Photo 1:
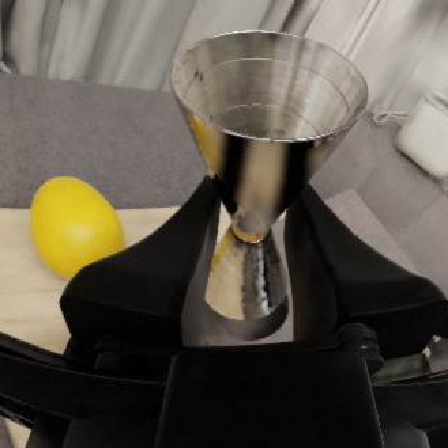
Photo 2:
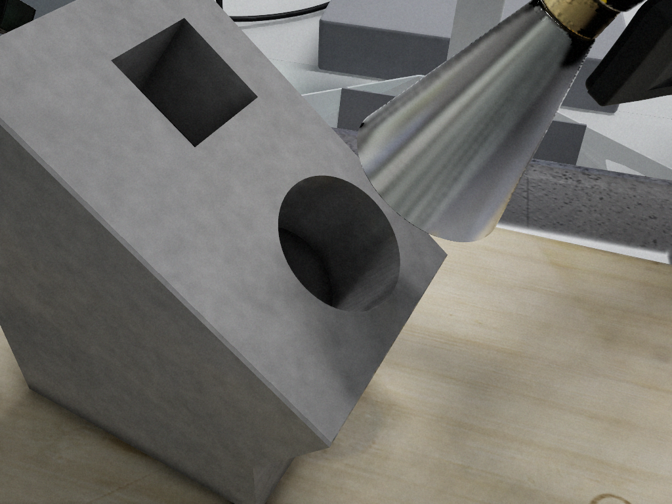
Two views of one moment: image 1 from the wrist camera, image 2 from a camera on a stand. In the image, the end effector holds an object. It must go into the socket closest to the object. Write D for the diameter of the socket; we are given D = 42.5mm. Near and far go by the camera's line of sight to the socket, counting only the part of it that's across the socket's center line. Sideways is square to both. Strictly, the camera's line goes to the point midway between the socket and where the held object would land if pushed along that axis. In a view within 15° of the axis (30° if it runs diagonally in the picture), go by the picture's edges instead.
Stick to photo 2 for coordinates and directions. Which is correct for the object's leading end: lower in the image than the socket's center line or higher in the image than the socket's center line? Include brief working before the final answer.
Leading end at [430, 172], socket at [342, 241]
Gap along the axis ≈ 39.1 mm
Pushed straight in, it lands at [341, 234]
Its miss has a component of 6.5 px toward the top of the picture
Scale that way ≈ 3.46 px/mm
Offset = 6.5 / 3.46 = 1.9 mm
Final answer: higher
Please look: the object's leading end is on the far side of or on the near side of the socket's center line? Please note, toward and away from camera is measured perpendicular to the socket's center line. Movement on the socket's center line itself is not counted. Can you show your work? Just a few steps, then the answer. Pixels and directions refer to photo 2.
Photo 2: leading end at [430, 172], socket at [342, 241]
Photo 1: leading end at [243, 280], socket at [250, 306]
Let g be the gap along the axis, d the offset away from photo 2's camera, and s the offset downward in photo 2
s ≈ -1.9 mm
In photo 2 it looks 27.4 mm out along the axis: 0.68 g + 0.73 d + 0.01 s = 27.4
In photo 1 it looks 13.1 mm out along the axis: 0.37 g - 0.91 d + 0.19 s = 13.1
Solving: g = 39.1 mm, d = 1.1 mm
Final answer: far side
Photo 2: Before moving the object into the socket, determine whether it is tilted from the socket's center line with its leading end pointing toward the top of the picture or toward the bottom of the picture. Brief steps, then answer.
Leading end at [430, 172]
50 mm back along its center line: [575, 8]
If it were straight, that would be at [605, 51]
The difference has a component of 52.8 px toward the top of the picture
At about 5.25 px/mm, that's 52.8 / 5.25 = 10.1 mm
Its back end leans asin(10.1 / 50) = 12° that way, so its leading end points toward the bottom of the picture
Final answer: down
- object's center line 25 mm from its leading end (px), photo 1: [247, 256]
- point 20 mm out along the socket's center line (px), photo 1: [245, 293]
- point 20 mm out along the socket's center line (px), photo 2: [384, 212]
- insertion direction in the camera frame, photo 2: [-0.56, 0.37, 0.74]
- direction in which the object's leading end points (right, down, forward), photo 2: [-0.46, 0.54, 0.70]
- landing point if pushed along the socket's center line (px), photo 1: [254, 307]
